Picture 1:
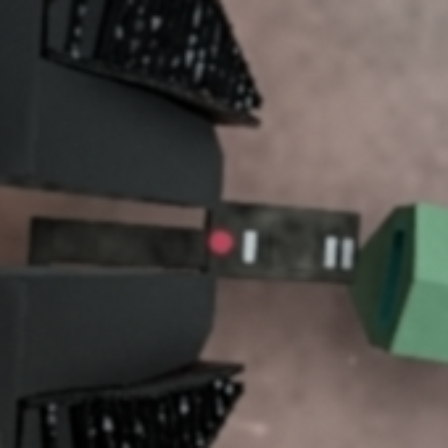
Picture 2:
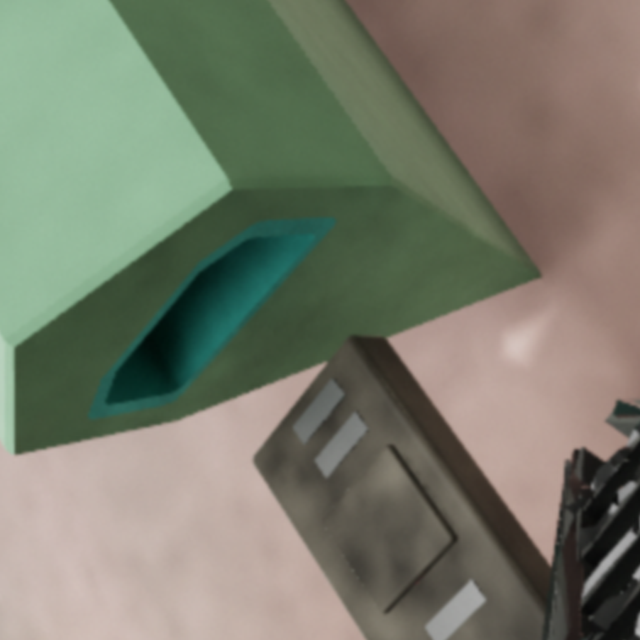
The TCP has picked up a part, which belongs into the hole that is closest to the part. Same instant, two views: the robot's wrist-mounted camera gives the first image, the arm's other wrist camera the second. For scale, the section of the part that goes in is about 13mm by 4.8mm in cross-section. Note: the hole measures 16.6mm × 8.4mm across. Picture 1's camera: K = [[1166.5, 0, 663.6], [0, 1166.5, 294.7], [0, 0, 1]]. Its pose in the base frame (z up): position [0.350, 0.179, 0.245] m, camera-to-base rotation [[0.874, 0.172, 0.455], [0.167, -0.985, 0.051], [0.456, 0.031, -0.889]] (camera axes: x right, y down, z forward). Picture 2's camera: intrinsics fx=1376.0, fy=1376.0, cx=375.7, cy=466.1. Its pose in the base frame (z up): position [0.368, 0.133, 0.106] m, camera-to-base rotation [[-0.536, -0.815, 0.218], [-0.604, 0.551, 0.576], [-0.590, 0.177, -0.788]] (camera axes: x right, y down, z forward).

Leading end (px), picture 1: (355, 248)
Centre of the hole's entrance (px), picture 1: (392, 276)
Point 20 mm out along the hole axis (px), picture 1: (274, 254)
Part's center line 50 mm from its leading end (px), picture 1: (44, 226)
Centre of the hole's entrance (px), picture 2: (199, 323)
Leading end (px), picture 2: (314, 397)
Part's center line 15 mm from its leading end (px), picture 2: (429, 567)
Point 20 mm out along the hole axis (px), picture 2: (372, 592)
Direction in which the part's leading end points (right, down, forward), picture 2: [-0.52, -0.76, 0.39]
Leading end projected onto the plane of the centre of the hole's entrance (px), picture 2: (279, 343)
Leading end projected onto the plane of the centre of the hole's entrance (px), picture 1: (381, 253)

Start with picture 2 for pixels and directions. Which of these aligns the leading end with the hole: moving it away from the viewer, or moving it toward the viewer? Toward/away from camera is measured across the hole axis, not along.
Toward

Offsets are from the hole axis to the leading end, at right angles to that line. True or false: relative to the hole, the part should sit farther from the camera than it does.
False

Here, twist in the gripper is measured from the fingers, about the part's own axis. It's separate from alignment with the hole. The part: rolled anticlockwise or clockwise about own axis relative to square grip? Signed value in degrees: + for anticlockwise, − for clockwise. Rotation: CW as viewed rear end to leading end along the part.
-2

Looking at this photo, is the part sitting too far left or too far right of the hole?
It's sitting too far right.

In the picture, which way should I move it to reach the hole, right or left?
left

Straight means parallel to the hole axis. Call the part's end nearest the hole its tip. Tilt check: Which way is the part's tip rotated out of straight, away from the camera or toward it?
The tip is rotated 11° away from the camera.

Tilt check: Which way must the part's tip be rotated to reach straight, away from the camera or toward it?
The tip must be rotated 11° toward the camera.
